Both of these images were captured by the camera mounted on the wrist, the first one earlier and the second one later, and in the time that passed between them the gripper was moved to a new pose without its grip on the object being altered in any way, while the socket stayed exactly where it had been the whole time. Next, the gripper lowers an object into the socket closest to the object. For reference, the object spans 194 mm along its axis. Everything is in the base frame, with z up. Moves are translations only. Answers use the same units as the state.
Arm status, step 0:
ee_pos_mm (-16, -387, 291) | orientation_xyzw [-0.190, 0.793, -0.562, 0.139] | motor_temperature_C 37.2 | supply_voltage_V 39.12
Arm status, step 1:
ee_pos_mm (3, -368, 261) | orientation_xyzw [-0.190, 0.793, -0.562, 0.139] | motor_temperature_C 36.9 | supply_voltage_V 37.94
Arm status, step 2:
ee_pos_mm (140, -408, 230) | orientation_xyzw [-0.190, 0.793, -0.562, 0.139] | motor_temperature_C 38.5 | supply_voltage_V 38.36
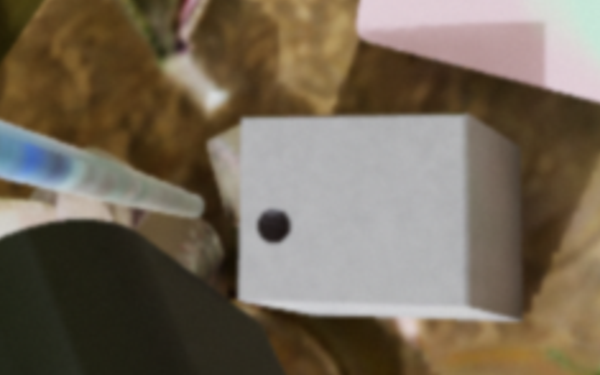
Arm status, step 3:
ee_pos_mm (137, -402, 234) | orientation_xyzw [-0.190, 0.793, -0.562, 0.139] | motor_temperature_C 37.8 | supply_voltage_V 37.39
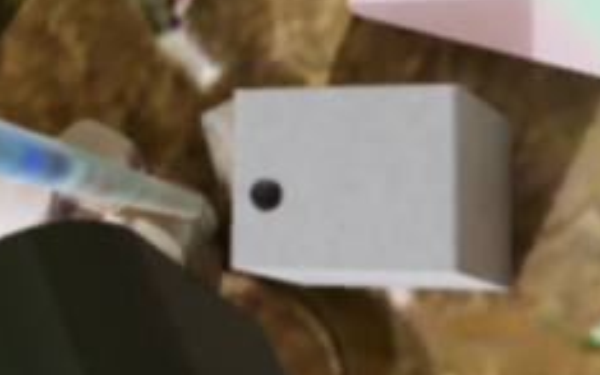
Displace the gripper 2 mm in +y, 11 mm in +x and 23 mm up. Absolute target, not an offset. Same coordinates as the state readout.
(148, -400, 257)
